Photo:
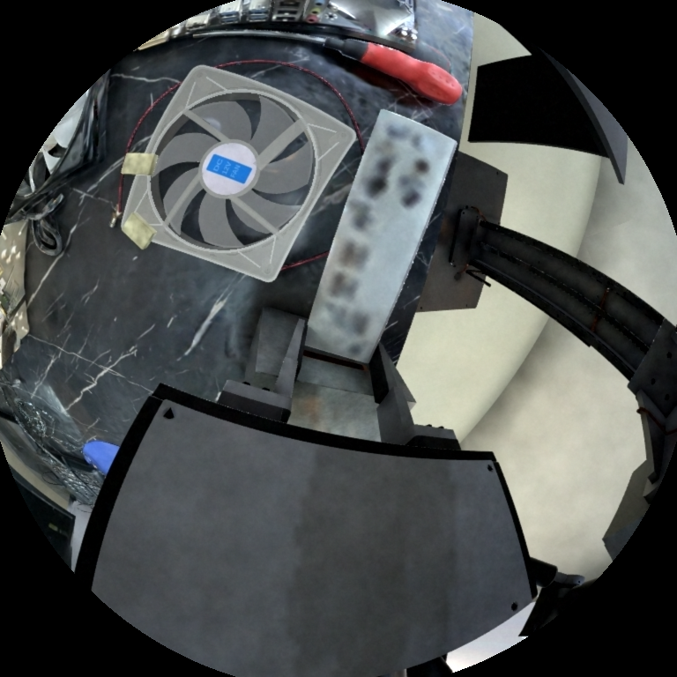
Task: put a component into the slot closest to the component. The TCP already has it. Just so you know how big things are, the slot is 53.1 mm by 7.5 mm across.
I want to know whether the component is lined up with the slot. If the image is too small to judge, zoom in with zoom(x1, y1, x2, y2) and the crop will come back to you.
zoom(170, 40, 560, 430)
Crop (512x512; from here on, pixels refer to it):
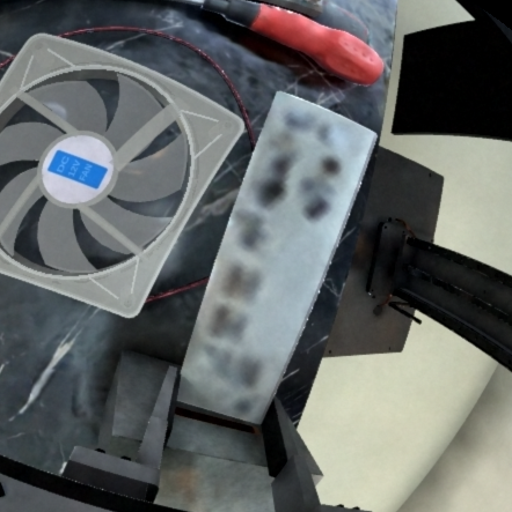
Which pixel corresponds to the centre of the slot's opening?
[213, 420]
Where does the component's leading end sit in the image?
[217, 412]
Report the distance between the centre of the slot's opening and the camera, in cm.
17.4 cm
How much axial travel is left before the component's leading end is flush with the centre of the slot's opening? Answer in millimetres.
6.7 mm
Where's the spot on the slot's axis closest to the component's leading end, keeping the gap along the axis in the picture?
[218, 410]
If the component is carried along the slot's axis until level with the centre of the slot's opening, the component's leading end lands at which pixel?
[212, 421]
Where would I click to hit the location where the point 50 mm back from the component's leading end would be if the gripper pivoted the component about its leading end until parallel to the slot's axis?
[261, 329]
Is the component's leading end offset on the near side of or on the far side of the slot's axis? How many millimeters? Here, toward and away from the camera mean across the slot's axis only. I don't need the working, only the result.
Near side, 1.6 mm
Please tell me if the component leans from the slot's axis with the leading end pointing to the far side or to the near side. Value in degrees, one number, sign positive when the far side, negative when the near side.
0
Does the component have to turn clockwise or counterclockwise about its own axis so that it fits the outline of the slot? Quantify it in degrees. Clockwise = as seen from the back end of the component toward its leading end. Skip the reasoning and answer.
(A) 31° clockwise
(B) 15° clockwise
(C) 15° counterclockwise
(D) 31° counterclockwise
C
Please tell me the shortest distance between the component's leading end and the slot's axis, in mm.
1.6 mm
